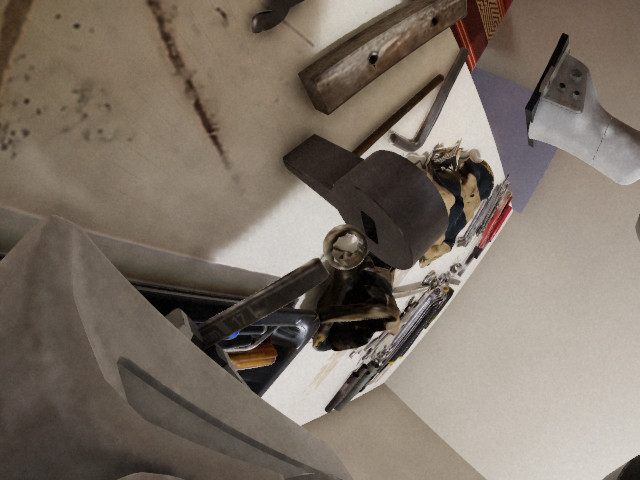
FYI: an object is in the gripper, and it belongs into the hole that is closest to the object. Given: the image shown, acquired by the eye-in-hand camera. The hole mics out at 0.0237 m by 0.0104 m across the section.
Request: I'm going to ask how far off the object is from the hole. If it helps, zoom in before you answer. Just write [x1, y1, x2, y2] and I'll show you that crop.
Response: [180, 150, 420, 390]
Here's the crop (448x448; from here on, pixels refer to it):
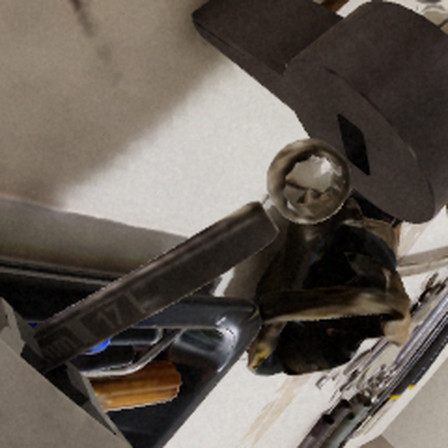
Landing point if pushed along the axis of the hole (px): (361, 143)

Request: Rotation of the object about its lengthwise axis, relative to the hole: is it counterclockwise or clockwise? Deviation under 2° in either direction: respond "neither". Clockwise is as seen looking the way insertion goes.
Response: Counterclockwise
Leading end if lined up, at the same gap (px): (337, 161)

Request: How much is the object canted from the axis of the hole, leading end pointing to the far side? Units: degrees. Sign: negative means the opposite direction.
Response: -8

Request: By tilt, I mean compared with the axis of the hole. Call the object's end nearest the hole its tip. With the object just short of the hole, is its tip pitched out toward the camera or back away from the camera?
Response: Out toward the camera
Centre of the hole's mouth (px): (354, 146)
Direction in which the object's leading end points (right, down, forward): [0.85, -0.52, 0.04]
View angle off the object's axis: 81°
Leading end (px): (343, 159)

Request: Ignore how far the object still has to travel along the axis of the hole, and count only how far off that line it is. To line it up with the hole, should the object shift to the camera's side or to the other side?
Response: the other side

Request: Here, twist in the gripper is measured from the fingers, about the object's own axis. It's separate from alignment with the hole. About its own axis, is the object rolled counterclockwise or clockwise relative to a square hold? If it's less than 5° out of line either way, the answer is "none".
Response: Counterclockwise
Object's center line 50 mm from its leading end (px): (182, 257)
